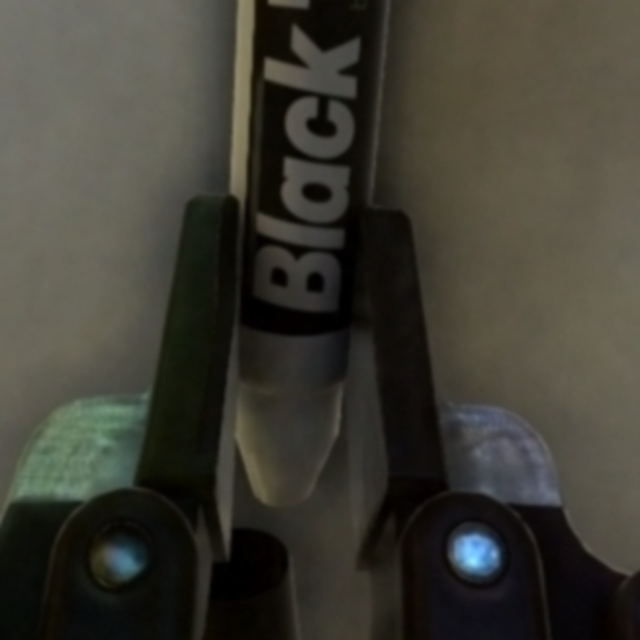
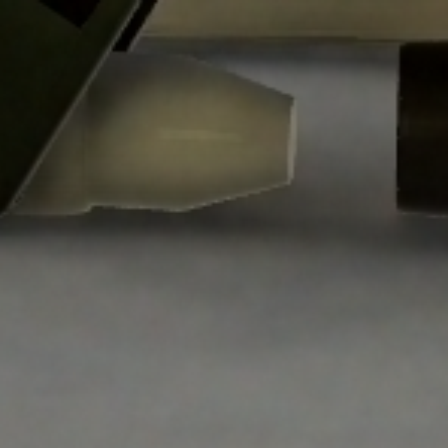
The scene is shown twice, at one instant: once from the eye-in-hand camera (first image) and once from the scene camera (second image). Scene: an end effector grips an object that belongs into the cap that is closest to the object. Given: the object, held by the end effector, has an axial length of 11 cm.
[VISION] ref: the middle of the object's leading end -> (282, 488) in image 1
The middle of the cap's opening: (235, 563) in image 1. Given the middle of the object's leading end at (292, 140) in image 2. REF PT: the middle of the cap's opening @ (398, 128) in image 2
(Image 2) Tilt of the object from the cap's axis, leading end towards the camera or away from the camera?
towards
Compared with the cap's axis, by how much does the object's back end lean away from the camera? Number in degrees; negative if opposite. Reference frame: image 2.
4
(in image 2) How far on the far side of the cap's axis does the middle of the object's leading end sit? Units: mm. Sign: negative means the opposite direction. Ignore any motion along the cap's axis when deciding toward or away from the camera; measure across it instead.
7.1
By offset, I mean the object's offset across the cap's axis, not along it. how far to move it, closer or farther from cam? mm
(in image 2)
closer, 7.1 mm
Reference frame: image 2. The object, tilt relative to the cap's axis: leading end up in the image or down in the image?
down
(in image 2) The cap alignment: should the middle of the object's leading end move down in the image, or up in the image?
up
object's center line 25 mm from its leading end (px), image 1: (292, 325)
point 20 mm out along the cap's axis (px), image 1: (229, 435)
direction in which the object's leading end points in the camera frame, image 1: [-0.08, 0.96, 0.26]
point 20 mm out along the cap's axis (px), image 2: (180, 123)
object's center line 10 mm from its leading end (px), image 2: (186, 133)
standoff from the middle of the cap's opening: 9.7 mm
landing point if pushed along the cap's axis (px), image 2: (396, 142)
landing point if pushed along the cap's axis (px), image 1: (283, 548)
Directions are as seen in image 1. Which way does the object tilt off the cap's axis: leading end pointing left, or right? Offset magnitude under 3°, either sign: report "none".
left
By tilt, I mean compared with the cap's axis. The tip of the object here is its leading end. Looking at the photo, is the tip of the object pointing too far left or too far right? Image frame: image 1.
It's pointing too far left.
